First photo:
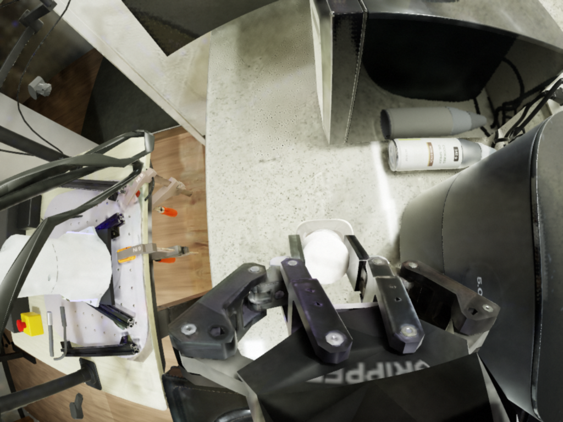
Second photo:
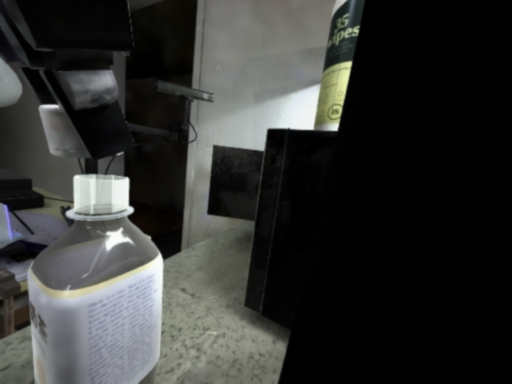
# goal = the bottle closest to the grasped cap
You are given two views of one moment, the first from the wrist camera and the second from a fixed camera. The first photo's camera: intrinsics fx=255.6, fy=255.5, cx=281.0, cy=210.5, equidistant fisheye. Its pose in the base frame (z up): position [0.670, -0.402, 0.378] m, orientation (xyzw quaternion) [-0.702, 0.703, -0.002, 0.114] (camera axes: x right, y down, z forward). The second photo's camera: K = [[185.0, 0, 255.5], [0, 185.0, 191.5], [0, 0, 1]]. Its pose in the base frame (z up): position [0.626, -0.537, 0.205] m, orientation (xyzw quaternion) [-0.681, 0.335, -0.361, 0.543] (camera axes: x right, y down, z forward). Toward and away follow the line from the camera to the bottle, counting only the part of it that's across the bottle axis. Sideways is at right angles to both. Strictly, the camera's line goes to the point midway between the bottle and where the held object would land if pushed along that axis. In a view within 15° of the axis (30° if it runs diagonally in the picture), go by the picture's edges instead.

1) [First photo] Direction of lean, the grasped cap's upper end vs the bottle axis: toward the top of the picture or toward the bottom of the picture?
down
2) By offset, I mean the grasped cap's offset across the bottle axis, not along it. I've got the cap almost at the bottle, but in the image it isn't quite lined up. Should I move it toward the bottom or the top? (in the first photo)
top
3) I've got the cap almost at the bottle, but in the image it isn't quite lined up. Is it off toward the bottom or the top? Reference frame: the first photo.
bottom
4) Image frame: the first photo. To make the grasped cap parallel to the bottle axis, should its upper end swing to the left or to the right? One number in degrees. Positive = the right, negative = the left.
-8
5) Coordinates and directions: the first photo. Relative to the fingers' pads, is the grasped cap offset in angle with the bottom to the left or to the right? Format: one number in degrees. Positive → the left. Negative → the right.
-2
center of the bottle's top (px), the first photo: (325, 247)
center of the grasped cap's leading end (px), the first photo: (320, 253)
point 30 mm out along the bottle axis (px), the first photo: (325, 246)
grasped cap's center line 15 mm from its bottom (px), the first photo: (324, 258)
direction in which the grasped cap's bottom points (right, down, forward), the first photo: [0.01, -0.01, 1.00]
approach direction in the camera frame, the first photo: [0.16, 0.16, 0.97]
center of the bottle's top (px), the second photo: (103, 177)
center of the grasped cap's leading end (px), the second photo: (90, 151)
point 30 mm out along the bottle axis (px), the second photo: (103, 124)
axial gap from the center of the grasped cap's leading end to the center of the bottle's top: 14.0 mm
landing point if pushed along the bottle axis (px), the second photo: (90, 176)
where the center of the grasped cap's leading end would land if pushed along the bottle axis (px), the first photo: (320, 253)
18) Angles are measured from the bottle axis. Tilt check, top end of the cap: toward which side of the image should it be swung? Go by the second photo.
Right
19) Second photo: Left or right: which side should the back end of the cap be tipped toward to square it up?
Right
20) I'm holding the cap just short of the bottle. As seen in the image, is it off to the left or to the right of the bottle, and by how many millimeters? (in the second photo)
To the left, 5.7 mm
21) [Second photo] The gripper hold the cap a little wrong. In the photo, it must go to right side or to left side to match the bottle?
Right side
